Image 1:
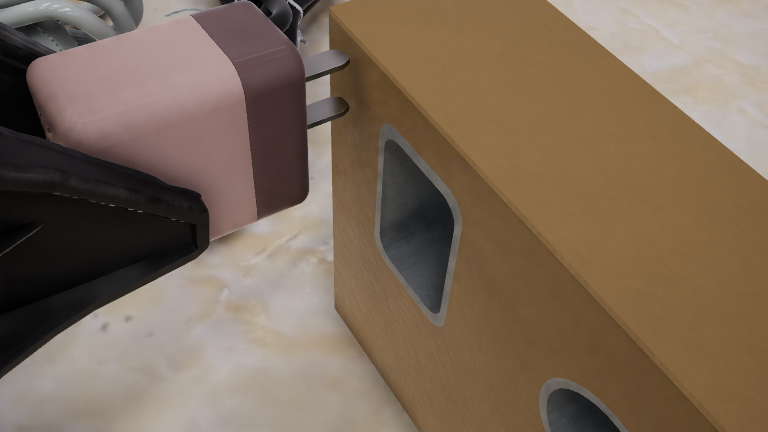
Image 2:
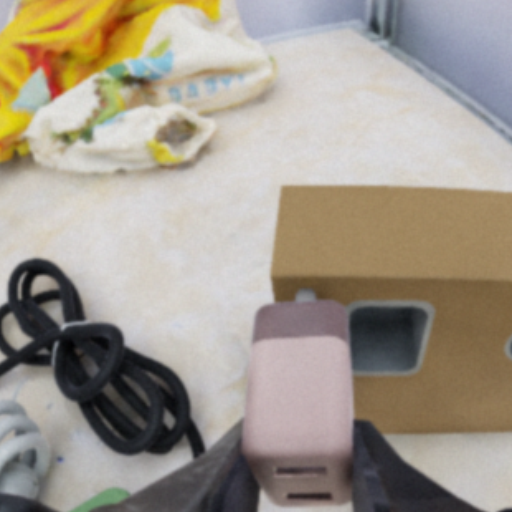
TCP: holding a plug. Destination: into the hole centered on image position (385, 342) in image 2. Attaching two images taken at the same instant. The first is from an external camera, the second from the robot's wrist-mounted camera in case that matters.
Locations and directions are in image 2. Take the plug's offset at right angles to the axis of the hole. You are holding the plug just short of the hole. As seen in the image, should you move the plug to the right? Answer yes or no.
Yes
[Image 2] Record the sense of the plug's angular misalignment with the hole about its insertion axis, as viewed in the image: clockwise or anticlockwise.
anticlockwise
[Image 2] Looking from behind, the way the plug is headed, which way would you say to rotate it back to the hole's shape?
Clockwise.
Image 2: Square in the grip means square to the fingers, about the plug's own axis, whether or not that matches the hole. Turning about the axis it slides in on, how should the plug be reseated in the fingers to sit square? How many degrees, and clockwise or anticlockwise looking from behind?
5 degrees clockwise
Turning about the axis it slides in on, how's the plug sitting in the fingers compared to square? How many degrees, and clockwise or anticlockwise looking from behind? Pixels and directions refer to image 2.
5 degrees anticlockwise
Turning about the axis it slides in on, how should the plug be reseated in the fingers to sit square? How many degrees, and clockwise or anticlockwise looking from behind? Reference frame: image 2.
5 degrees clockwise
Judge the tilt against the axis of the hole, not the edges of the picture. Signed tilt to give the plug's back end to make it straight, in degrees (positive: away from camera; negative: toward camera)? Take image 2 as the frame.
+3°
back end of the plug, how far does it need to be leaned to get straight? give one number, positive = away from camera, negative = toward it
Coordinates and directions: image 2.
+3°
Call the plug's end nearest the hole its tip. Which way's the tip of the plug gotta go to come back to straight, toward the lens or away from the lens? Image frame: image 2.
Toward
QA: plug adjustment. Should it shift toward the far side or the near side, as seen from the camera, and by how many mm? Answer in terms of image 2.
Far side, 26.0 mm
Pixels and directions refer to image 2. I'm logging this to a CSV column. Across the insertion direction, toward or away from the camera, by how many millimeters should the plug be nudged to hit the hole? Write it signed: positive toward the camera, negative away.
-26.0
